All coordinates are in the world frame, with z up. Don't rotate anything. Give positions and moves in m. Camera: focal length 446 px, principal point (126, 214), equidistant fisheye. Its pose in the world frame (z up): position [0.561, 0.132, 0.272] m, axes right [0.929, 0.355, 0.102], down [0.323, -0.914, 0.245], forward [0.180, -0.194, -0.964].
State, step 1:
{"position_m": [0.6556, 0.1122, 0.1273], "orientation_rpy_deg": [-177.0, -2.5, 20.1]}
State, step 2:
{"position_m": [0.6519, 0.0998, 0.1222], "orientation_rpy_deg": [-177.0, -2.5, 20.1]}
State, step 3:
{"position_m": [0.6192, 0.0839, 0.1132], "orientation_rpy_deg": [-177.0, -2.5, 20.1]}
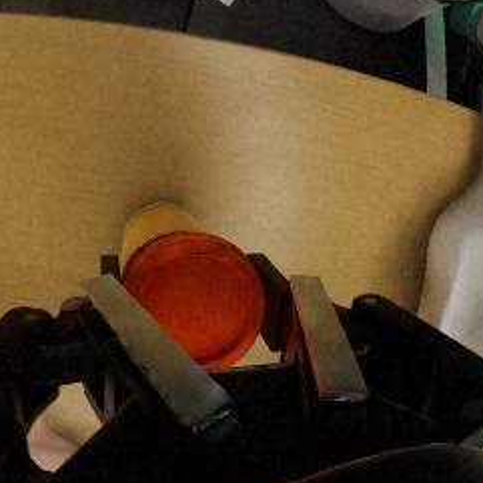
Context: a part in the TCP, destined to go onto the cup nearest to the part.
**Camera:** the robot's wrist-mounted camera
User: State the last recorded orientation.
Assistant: [-177.0, -2.5, 20.1]

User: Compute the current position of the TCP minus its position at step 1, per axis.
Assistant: [-0.0364, -0.0283, -0.0141]

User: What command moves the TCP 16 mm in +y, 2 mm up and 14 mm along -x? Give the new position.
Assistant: [0.6052, 0.0999, 0.1152]

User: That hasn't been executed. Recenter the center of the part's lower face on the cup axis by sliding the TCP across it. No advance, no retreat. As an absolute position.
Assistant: [0.6194, 0.0835, 0.1132]
